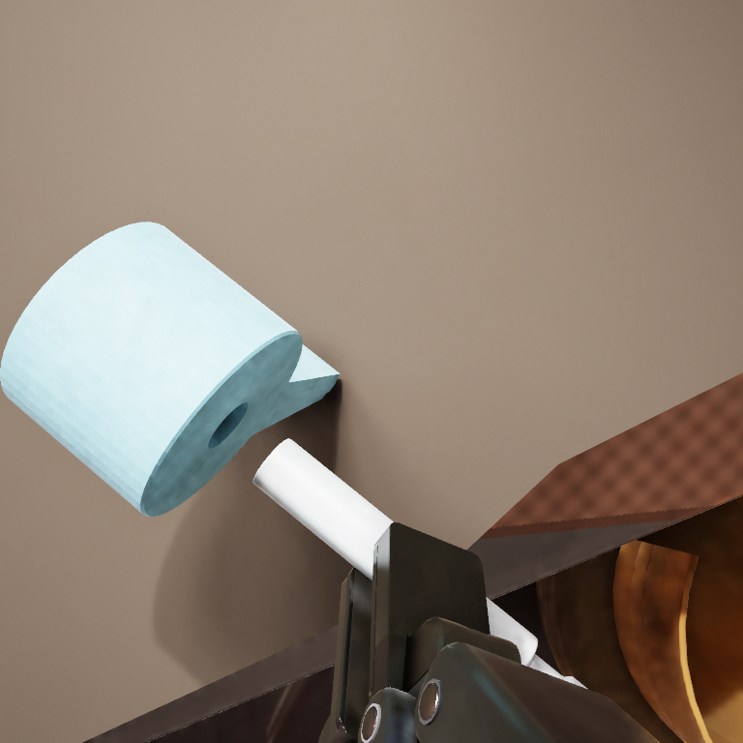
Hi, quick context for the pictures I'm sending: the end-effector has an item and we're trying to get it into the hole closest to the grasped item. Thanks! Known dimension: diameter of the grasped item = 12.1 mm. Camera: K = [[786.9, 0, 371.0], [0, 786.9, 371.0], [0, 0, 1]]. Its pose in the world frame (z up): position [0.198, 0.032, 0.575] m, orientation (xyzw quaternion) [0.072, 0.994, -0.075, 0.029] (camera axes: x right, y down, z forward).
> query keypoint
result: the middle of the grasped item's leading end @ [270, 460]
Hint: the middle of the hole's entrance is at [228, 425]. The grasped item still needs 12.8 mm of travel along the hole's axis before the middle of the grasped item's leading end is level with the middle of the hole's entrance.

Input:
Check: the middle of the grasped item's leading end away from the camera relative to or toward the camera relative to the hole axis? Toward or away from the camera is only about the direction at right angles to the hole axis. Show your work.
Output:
Leading end at [270, 460], hole at [228, 425]
Gap along the axis ≈ 12.8 mm
Pushed straight in, it lands at [225, 422]
Its miss has a component of 3.8 px toward the camera
Scale that way ≈ 1.12 px/mm
Offset = 3.8 / 1.12 = 3.4 mm
Answer: Toward
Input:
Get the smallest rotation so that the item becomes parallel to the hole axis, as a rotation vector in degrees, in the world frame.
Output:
[0, 0, 0]
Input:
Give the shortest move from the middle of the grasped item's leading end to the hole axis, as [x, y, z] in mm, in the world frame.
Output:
[0.3, 0.3, -3.4]
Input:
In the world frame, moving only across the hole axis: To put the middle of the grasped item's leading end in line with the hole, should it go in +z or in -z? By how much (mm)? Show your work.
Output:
Move down in the image ≈ 0.1 mm, along [0.72, 0.68, 0.10]
Move away from the camera ≈ 3.4 mm, along [0.07, 0.07, -1.00]
z: 0.1 × 0.1 + 3.4 × -1.0 = -3.4 mm
Answer: -z, 3.4 mm
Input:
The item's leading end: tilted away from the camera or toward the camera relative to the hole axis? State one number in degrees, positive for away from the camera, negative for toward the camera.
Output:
0
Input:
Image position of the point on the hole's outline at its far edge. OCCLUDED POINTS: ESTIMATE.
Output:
[233, 429]
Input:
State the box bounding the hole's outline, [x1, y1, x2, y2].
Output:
[208, 402, 248, 448]
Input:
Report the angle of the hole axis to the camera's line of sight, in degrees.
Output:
76°
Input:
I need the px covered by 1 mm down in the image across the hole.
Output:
4.6
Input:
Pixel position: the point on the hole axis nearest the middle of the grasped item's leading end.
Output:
[272, 462]
